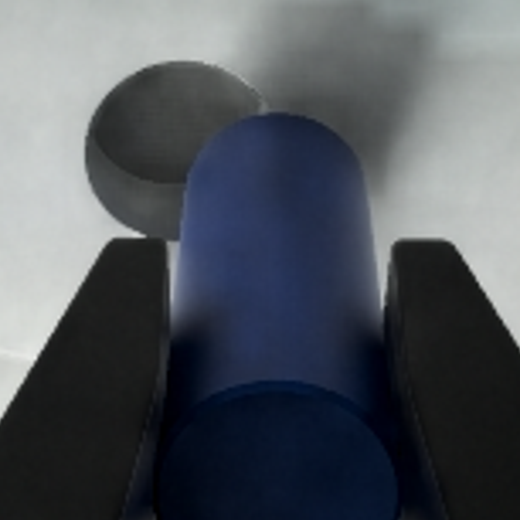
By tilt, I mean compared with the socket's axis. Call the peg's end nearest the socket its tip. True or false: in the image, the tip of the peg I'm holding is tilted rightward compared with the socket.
True
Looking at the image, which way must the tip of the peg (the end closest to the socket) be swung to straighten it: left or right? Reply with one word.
left
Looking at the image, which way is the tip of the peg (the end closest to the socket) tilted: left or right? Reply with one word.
right
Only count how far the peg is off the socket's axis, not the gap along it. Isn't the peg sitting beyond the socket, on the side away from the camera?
Yes
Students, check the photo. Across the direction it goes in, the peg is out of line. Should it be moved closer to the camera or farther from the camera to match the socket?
Closer
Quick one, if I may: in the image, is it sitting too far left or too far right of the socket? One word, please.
right
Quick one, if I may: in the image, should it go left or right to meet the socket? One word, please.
left
